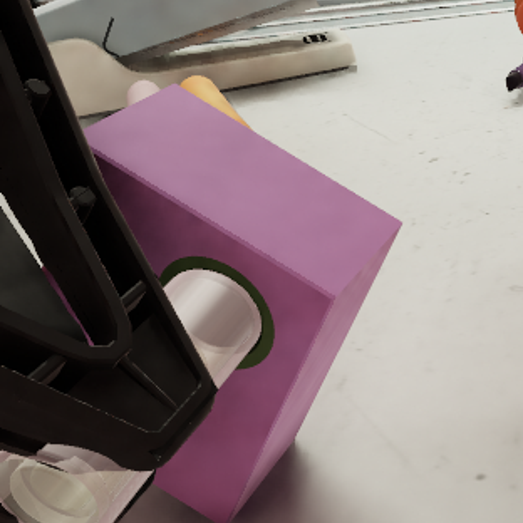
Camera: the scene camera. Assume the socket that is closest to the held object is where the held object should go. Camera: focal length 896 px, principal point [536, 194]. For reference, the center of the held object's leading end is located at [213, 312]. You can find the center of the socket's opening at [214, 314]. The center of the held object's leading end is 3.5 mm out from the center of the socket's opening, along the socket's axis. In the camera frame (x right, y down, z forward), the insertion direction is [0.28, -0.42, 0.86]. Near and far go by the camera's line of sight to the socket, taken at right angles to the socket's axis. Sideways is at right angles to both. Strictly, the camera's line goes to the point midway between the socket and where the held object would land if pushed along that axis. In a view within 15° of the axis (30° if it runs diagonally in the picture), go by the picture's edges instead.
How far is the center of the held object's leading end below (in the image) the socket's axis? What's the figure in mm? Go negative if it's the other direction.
0
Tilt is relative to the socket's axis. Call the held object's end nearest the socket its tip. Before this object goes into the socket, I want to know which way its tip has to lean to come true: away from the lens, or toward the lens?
Toward the lens
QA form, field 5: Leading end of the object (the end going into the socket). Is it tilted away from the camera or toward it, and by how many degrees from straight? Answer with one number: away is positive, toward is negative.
2°
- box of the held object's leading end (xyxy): [165, 269, 261, 353]
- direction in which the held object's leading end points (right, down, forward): [0.20, -0.47, 0.86]
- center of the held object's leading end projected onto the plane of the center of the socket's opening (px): [227, 299]
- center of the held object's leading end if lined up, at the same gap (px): [201, 327]
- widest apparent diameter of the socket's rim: 108 px
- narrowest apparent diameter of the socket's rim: 74 px
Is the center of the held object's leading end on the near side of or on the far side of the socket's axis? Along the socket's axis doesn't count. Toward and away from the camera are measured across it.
near side
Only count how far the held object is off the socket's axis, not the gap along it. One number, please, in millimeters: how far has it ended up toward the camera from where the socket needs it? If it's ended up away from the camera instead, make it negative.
+4 mm
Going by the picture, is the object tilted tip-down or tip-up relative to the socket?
tip-up
